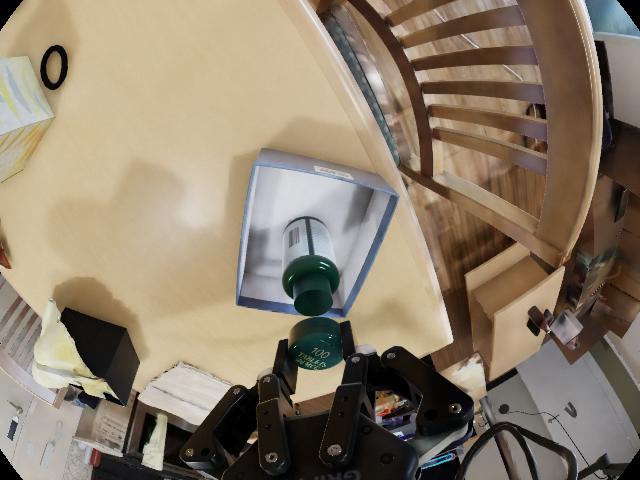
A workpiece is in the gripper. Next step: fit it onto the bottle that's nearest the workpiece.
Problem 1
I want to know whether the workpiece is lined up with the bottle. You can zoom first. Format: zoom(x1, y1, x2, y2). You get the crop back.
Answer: zoom(250, 250, 370, 370)
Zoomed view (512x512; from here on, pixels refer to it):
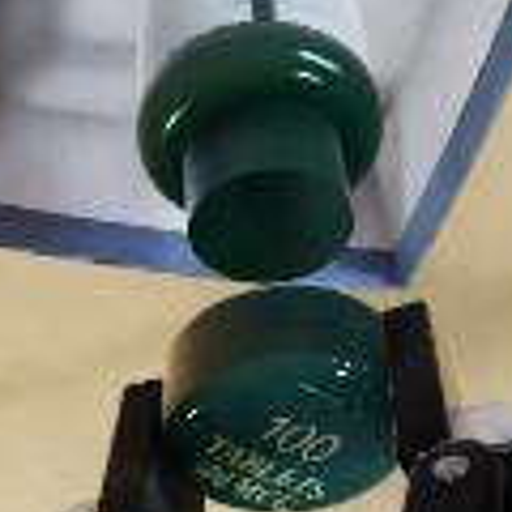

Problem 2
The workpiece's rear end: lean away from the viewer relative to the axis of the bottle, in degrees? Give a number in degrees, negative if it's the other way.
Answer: -5

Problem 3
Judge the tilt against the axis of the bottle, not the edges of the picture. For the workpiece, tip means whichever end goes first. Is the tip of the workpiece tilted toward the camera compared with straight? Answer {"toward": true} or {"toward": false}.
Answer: {"toward": false}

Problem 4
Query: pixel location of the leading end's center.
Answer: [283, 366]

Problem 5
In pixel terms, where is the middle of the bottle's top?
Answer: [271, 229]

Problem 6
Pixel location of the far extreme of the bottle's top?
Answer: [277, 284]

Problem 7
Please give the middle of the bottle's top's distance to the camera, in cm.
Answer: 20.9 cm

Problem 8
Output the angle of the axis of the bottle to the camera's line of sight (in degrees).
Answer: 47 degrees

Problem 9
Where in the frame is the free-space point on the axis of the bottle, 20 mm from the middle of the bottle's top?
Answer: [281, 312]

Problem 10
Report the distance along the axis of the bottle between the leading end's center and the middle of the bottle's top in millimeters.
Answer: 30.3 mm

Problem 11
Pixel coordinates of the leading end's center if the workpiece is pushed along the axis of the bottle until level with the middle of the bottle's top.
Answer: [268, 236]

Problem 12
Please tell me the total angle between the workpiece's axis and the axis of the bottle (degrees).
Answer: 5 degrees
